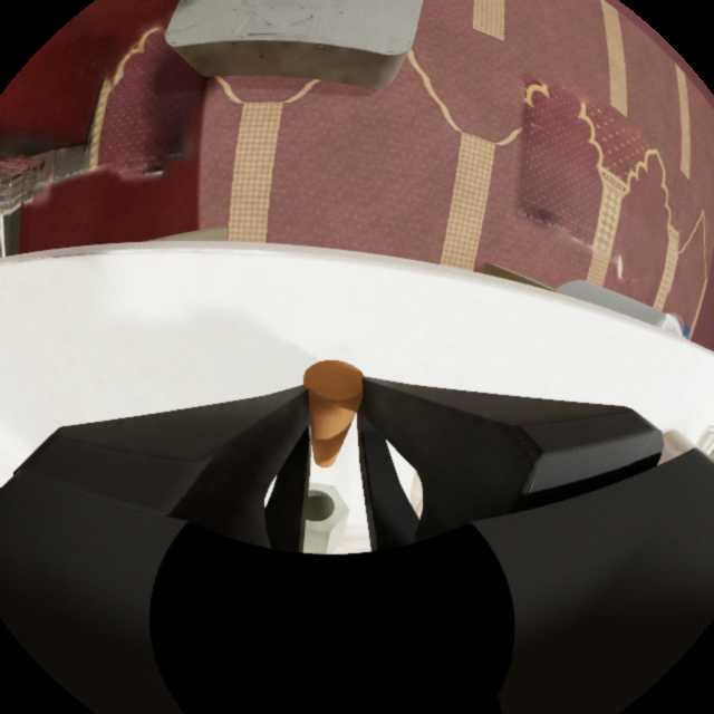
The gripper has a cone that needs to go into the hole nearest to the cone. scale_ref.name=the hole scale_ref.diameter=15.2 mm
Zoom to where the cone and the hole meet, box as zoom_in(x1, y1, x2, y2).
zoom_in(190, 310, 420, 540)
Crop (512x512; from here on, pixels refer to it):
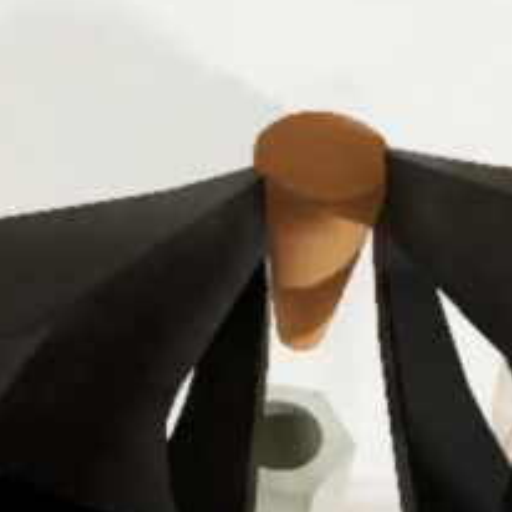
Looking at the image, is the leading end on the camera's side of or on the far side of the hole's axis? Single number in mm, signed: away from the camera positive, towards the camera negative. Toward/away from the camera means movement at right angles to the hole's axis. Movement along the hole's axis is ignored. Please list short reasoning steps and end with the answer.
Leading end at [299, 335], hole at [278, 434]
Gap along the axis ≈ 18.1 mm
Pushed straight in, it lands at [291, 403]
Its miss has a component of 32.3 px away from the camera
Scale that way ≈ 4.4 px/mm
Offset = 32.3 / 4.4 = 7.3 mm
Final answer: +7.3
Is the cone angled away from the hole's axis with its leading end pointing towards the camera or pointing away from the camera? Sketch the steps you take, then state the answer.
If it were straight, the cone would be seen about 44° from end-on
It's seen about 33° from end-on
Its back end leans 44 - 33 = 11° towards the camera, so its leading end points away from the camera
Final answer: away
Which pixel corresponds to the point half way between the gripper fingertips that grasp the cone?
[323, 200]
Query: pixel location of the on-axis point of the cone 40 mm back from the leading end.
[325, 152]
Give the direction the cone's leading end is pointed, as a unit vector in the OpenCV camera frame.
[-0.15, 0.79, 0.60]
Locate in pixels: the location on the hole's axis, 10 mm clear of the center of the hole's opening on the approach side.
[282, 399]
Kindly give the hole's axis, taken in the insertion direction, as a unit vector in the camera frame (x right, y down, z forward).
[-0.15, 0.89, 0.43]
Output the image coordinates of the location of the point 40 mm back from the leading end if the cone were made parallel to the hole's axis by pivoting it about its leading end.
[328, 116]
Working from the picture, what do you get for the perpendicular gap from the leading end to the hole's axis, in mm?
7.5 mm
